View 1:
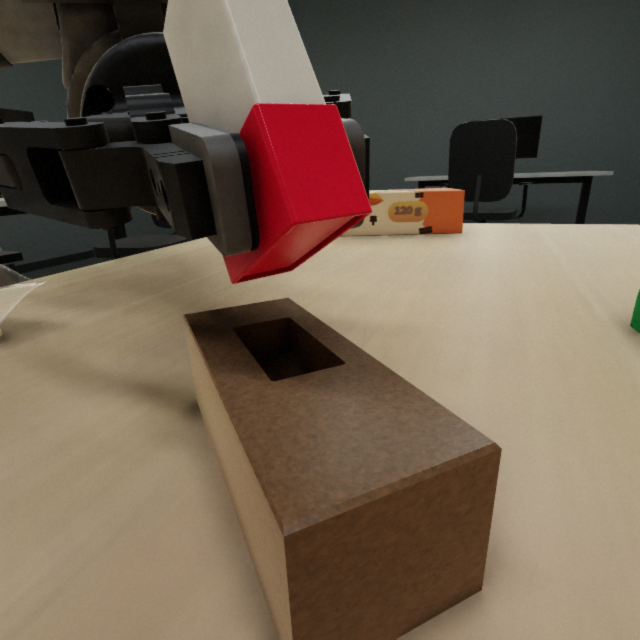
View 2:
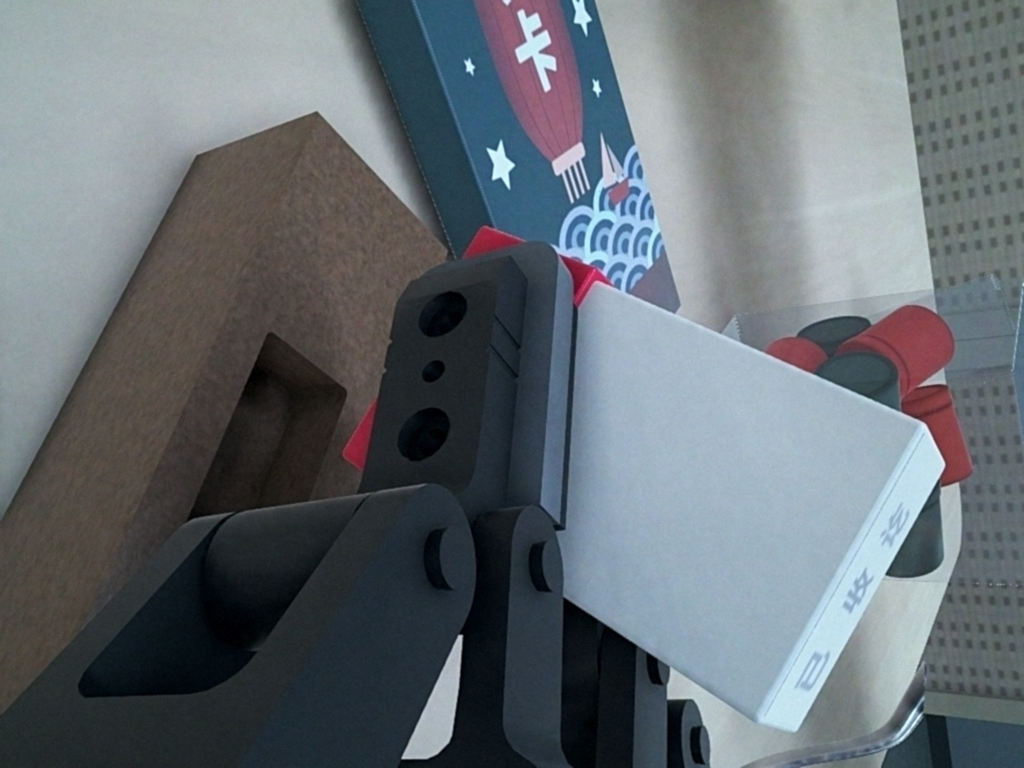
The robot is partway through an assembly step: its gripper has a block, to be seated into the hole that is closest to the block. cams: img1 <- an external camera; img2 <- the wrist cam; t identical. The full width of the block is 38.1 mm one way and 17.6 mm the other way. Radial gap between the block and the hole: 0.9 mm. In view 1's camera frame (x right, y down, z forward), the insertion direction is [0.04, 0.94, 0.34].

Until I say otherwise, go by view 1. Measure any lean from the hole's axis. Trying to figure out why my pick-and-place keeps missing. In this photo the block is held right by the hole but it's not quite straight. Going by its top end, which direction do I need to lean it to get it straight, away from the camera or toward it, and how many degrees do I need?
Toward the camera, 23°
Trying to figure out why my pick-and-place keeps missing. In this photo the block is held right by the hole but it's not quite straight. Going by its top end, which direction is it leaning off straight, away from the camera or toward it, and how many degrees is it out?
Away from the camera, 23°
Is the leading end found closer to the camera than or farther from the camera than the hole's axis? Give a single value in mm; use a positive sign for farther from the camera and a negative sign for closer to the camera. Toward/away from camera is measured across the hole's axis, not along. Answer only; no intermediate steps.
-17.4
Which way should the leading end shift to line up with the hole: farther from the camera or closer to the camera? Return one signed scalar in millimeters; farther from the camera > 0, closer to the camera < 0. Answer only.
17.4
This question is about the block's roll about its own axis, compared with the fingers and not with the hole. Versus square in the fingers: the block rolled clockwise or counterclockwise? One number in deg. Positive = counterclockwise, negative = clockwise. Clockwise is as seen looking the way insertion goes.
9
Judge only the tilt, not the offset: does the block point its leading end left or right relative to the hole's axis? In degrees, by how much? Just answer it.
Right, 14 degrees
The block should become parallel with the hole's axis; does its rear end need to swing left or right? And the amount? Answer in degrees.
Right, 14 degrees
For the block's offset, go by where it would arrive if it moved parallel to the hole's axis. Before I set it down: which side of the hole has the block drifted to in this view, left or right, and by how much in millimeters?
Right, 4.0 millimeters
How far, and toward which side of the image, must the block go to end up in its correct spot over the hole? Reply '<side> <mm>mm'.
left 4.0mm
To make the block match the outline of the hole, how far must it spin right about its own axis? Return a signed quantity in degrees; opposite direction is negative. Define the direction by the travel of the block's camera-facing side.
-8
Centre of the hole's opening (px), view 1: [282, 343]
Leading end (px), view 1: [292, 253]
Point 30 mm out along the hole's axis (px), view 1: [274, 235]
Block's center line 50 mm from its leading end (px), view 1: [222, 40]
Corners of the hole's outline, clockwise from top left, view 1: [231, 327], [289, 317], [346, 363], [271, 382]
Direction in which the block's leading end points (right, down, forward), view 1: [0.31, 0.95, -0.04]
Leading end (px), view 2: [447, 362]
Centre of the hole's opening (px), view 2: [267, 470]
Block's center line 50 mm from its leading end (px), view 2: [731, 516]
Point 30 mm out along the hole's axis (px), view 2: [414, 464]
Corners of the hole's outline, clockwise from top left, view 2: [269, 329], [348, 391], [265, 617], [164, 570]
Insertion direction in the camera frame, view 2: [-0.82, 0.08, 0.57]
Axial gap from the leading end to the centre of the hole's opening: 28.3 mm
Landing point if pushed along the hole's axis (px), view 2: [314, 379]
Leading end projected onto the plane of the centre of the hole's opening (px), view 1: [299, 370]
